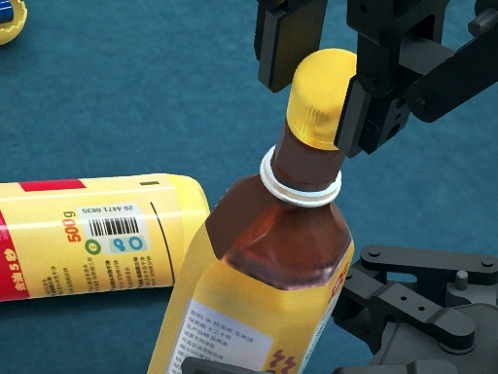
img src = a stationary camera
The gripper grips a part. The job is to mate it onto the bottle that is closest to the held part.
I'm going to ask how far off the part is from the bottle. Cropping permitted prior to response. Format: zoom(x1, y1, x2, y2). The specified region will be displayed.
zoom(260, 40, 430, 210)
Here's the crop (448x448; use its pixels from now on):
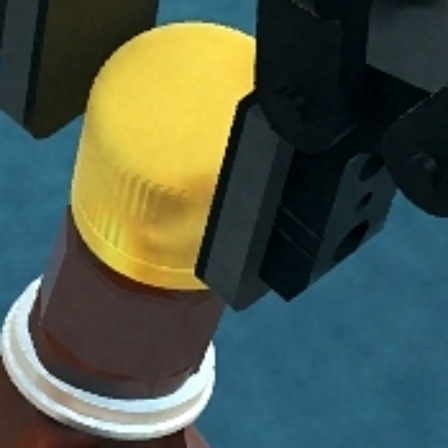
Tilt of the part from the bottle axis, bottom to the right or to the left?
right
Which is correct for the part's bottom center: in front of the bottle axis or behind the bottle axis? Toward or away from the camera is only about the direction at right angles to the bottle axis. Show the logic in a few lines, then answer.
Bottom at (176, 199), bottle at (151, 245)
Gap along the axis ≈ 6.7 mm
Pushed straight on, it lands at (161, 237)
Its miss has a component of 11.0 px away from the viewer
Scale that way ≈ 4.7 px/mm
Offset = 11.0 / 4.7 = 2.3 mm
Answer: behind
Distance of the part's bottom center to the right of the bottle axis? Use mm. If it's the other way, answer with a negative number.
0.9
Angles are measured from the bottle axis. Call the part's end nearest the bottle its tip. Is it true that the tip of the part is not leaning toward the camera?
Yes
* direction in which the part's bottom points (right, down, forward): [-0.08, 0.57, 0.82]
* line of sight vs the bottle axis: 52 degrees
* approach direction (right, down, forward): [-0.24, 0.70, 0.67]
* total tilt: 15 degrees
